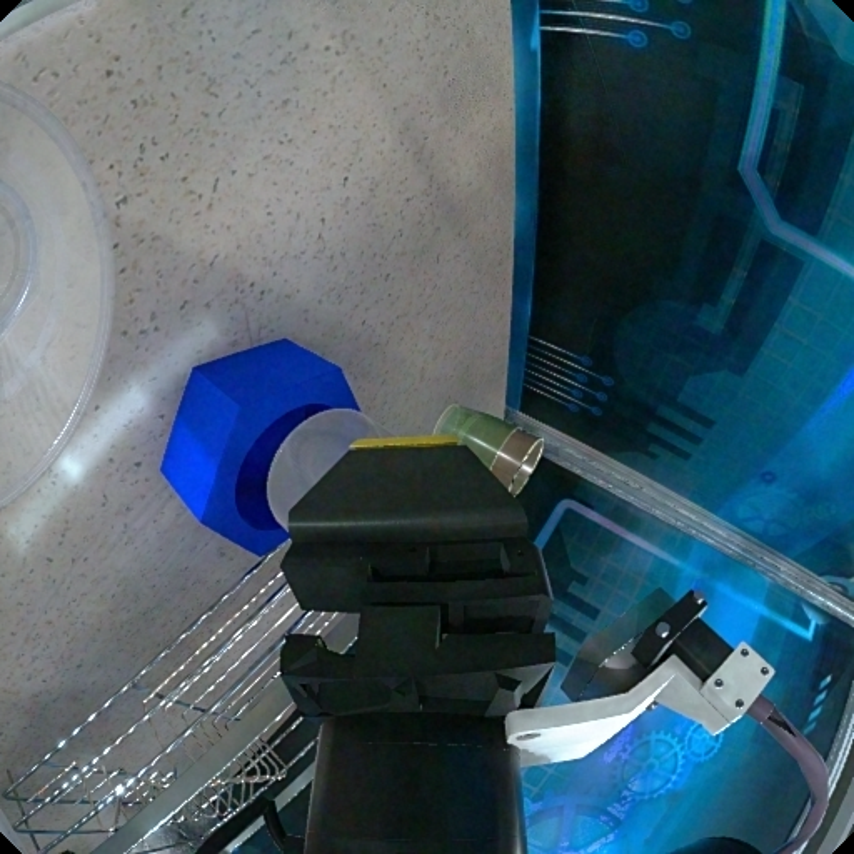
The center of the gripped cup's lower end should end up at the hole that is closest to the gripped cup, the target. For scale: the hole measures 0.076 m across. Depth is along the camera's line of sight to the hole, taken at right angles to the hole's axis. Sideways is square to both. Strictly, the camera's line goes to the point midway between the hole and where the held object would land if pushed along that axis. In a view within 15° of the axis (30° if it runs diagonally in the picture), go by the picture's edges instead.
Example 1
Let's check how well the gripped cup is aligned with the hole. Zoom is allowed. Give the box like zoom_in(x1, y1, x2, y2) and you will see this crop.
zoom_in(180, 290, 450, 560)
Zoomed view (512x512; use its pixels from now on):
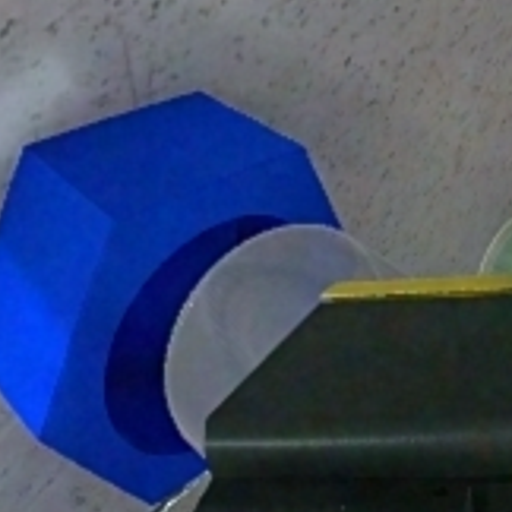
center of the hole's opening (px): (219, 341)
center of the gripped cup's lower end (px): (283, 350)
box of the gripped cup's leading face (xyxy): [164, 223, 385, 464]
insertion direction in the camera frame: [-0.80, -0.44, 0.41]
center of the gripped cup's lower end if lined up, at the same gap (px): (247, 364)
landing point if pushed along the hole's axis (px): (255, 329)
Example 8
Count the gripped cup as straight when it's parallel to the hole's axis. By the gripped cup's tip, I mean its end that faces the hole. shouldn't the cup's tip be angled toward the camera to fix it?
yes
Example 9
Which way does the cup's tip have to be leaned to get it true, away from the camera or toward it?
Toward
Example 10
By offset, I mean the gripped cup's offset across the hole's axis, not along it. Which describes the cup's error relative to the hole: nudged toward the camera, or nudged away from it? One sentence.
It's nudged away from the camera.
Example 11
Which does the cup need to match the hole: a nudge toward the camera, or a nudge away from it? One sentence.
It needs a nudge toward the camera.
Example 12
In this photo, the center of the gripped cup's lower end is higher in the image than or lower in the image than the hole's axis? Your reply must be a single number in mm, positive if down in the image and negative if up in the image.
-9.1
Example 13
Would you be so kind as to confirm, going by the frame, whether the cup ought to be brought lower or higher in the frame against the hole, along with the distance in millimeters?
Lower, 9.1 mm
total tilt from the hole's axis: 15°
